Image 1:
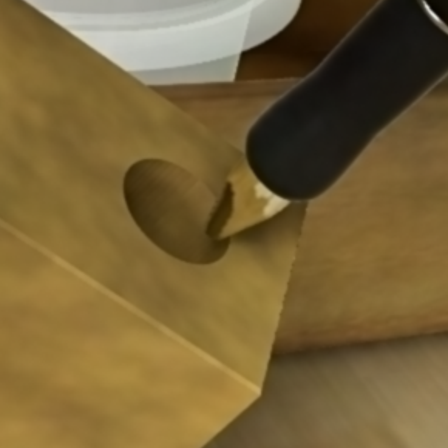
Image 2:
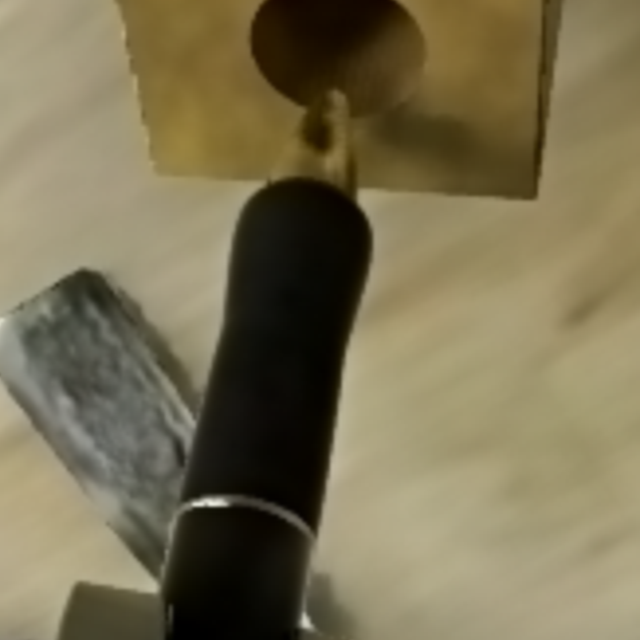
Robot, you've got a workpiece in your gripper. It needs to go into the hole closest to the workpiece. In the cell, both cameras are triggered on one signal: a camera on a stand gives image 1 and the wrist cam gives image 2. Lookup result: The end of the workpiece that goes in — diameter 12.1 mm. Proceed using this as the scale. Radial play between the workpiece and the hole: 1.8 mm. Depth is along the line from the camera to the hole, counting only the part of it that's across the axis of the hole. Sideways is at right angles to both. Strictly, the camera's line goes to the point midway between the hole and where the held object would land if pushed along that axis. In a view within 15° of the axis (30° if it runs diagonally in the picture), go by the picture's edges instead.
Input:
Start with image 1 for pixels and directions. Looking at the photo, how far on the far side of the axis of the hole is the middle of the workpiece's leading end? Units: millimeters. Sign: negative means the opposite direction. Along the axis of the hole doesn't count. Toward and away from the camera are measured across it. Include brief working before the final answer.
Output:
Image 1: leading end at (212, 231), hole at (177, 211)
Image 2: leading end at (332, 99), hole at (338, 50)
Let g be the gap along the axis, d the offset away from image 1's camera, and s the offset downward in image 1
s ≈ 4.8 mm
In image 1 it looks 1.2 mm out along the axis: 0.8 g + 0.61 d - 0.01 s = 1.2
In image 2 it looks 0.4 mm across the axis (right is positive): 1.0 d - 0.09 s = 0.4
Solving: g = 0.9 mm, d = 0.8 mm
Final answer: 0.8
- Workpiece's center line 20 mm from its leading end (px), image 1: (309, 137)
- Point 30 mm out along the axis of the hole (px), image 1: (323, 65)
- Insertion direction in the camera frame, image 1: [-0.63, 0.54, 0.55]
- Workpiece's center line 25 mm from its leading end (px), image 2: (287, 319)
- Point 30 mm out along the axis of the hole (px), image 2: (281, 321)
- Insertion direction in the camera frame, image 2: [0.16, -0.89, 0.44]
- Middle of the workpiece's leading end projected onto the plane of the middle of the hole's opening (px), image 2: (333, 91)
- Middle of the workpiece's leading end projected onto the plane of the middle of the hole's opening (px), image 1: (207, 236)
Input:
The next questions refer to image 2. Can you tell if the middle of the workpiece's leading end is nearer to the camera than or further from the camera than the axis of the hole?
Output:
Further
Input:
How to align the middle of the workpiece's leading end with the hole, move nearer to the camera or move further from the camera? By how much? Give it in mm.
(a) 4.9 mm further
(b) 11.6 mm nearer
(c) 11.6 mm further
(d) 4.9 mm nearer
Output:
d
